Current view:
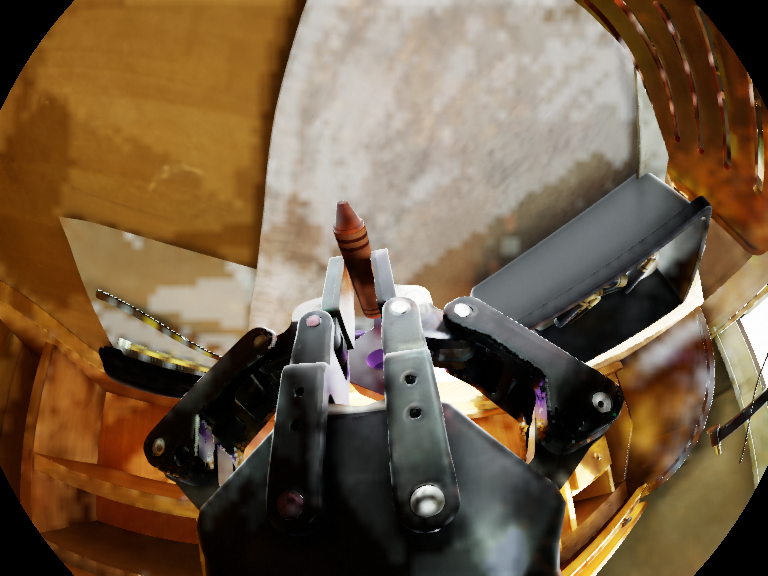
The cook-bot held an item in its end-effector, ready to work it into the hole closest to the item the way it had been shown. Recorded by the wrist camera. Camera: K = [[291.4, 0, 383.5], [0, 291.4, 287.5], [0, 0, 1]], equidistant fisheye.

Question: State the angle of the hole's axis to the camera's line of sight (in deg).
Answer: 23 deg
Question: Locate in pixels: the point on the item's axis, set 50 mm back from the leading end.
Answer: (359, 261)
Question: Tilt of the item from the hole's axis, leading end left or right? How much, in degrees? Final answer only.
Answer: 0 deg
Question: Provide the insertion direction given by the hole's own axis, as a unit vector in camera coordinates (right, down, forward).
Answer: [0.13, 0.57, 0.81]
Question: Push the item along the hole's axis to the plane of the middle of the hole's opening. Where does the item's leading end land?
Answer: (376, 318)
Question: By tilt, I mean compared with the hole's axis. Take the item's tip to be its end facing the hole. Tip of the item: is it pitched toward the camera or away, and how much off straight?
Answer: Away, 4°
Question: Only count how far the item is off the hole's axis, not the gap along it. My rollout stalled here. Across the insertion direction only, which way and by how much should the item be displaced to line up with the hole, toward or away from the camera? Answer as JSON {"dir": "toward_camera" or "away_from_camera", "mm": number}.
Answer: {"dir": "toward_camera", "mm": 25.8}
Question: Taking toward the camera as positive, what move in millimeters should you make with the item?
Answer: 25.8 mm
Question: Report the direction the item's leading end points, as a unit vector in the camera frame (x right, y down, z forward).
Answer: [0.11, 0.53, 0.84]
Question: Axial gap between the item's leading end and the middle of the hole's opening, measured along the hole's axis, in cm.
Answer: 0.53 cm
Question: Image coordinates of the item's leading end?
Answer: (374, 313)
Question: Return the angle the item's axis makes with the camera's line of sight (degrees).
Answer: 28 deg
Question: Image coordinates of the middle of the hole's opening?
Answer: (382, 358)
